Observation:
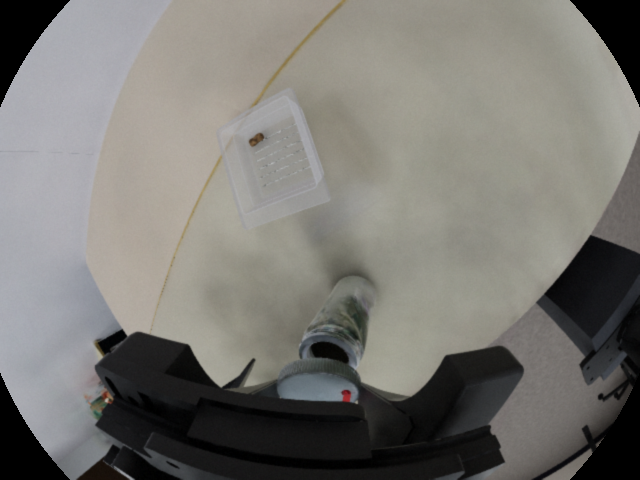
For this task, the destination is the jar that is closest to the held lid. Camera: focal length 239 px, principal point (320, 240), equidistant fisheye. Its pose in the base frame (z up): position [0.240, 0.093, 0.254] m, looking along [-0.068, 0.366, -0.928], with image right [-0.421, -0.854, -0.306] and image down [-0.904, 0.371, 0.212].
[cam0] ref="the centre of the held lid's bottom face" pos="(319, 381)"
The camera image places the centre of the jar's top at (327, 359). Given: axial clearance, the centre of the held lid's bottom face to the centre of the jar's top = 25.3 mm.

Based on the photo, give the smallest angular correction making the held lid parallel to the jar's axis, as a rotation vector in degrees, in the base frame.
[-9, 16, 0]
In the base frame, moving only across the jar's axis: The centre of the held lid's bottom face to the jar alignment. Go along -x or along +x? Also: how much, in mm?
-x, 0.8 mm
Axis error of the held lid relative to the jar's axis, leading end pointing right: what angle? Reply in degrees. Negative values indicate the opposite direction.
-17
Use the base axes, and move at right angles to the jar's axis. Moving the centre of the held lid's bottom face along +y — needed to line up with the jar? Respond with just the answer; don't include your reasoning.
Yes
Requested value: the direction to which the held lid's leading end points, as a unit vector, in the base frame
[0.27, 0.15, -0.95]
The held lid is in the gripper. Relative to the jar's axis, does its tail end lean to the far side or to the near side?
Far side
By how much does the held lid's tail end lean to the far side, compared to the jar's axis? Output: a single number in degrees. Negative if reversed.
6
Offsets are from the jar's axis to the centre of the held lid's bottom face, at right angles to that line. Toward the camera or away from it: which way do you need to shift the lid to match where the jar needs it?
Away
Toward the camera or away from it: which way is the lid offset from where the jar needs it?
Toward
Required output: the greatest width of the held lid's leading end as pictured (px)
82 px
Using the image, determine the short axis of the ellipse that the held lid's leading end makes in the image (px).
43 px
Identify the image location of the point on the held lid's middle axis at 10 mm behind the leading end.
(318, 394)
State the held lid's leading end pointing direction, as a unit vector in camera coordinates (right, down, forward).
[0.05, -0.39, 0.92]
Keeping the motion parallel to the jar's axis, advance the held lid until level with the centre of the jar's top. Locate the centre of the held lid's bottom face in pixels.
(330, 357)
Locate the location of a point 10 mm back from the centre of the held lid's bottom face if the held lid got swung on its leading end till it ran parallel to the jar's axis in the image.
(314, 392)
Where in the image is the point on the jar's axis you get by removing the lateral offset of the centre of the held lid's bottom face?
(316, 382)
